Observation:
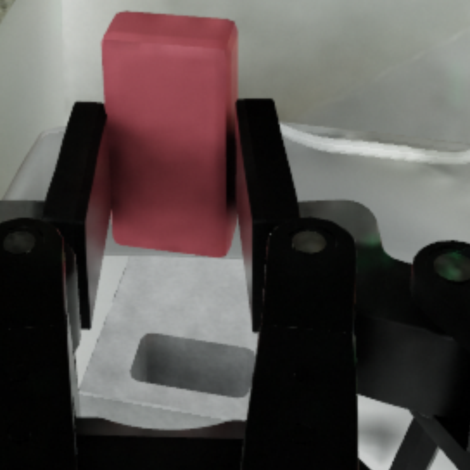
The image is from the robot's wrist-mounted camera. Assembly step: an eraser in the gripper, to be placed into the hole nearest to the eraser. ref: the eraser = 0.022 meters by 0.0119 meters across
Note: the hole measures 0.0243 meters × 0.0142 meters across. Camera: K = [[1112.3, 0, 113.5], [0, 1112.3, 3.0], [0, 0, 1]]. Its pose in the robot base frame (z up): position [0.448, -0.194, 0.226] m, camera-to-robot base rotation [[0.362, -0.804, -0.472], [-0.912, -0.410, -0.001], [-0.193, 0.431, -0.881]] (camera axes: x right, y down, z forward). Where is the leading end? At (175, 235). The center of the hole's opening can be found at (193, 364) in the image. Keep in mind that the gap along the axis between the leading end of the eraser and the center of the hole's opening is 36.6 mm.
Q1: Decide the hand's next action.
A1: Move the eraser 4 mm right and 5 mm away from the camera. Then push it straight in.
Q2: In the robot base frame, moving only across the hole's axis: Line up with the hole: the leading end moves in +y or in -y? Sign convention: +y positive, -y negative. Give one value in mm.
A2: -3
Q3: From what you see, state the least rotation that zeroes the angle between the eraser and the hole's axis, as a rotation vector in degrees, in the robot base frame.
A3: [0, 1, -1]
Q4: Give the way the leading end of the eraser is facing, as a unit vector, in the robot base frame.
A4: [-0.91, -0.41, -0.02]
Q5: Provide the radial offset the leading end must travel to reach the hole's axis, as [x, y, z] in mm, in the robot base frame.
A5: [1.1, -2.5, -5.9]
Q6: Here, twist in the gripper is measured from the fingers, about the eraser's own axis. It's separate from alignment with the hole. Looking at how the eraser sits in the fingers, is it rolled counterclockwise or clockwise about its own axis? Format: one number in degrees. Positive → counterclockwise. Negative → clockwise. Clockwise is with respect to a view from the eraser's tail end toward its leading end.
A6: -11
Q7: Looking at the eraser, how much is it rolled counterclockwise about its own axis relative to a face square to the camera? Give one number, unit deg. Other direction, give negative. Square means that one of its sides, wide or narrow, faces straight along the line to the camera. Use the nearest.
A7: -13
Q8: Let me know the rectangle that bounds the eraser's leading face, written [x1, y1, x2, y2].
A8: [111, 210, 237, 263]
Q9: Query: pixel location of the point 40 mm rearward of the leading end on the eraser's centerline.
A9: (169, 46)
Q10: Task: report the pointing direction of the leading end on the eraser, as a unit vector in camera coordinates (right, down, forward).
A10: [0.05, 0.89, 0.45]
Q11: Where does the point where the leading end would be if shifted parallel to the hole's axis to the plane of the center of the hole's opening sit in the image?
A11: (175, 383)
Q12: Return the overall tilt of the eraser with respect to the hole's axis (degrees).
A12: 1°
